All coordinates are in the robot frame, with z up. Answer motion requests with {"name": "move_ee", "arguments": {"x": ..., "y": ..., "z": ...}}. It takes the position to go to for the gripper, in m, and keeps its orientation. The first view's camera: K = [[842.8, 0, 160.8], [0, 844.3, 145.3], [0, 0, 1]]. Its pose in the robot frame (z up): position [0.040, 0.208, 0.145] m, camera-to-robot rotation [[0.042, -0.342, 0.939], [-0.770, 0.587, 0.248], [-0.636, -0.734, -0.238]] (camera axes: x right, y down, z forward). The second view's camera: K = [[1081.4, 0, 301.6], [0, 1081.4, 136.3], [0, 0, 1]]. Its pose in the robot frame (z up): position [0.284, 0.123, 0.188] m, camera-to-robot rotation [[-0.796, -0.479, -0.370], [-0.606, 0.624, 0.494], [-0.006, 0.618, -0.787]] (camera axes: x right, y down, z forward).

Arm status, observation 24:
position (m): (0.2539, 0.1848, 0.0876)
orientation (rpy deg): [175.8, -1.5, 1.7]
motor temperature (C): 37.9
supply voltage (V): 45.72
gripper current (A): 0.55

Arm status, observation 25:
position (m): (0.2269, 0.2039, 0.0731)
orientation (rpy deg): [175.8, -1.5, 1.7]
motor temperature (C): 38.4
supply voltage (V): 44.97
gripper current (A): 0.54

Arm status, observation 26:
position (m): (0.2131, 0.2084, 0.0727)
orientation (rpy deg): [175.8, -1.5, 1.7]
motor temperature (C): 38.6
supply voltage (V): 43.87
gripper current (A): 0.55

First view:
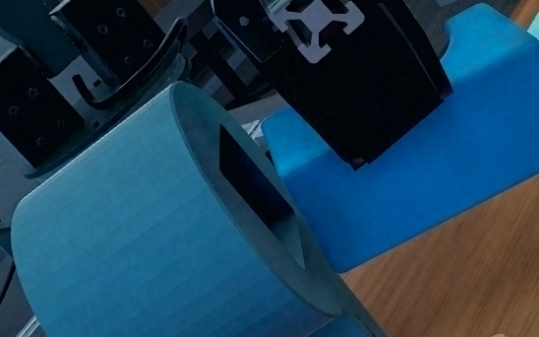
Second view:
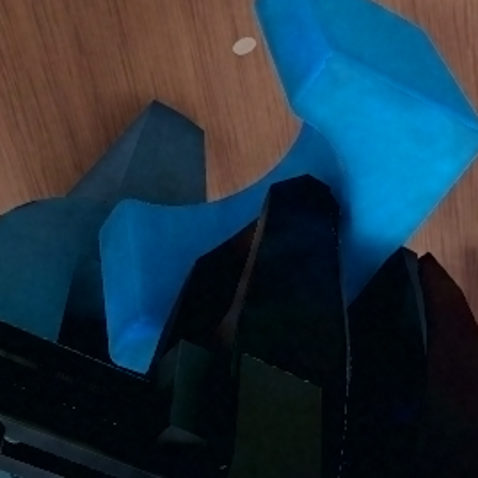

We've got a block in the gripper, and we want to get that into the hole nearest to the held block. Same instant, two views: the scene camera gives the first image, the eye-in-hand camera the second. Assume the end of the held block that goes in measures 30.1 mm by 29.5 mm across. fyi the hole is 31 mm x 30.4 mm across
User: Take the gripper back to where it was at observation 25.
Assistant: {"name": "move_ee", "arguments": {"x": 0.2269, "y": 0.2039, "z": 0.0731}}

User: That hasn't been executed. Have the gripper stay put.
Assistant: {"name": "move_ee", "arguments": {"x": 0.2131, "y": 0.2084, "z": 0.0727}}

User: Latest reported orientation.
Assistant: [175.8, -1.5, 1.7]
